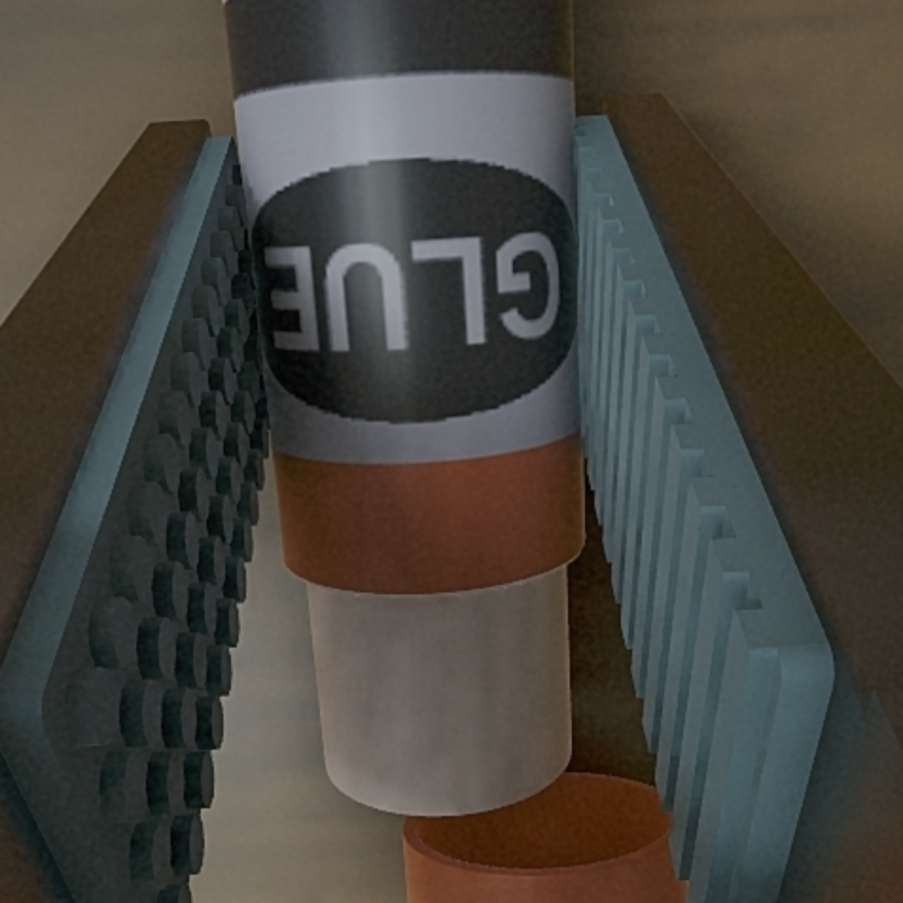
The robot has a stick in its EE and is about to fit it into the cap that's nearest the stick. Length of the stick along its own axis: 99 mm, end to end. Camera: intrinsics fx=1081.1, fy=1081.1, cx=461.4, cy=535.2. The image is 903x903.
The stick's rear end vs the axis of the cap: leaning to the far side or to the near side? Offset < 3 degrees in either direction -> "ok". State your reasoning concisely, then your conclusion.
If it were straight, the stick would be seen about 73° from end-on
It's seen about 62° from end-on
Its rear end leans 73 - 62 = 11° to the near side, so its leading end points to the far side
So: near side
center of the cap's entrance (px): (542, 816)
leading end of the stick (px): (448, 750)
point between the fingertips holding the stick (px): (416, 263)
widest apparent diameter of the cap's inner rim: 254 px
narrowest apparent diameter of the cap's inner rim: 90 px
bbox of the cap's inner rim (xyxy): [419, 775, 671, 867]
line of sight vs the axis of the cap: 70 degrees
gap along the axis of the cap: 6.4 mm
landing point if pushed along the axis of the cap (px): (453, 817)
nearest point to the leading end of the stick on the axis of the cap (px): (538, 749)
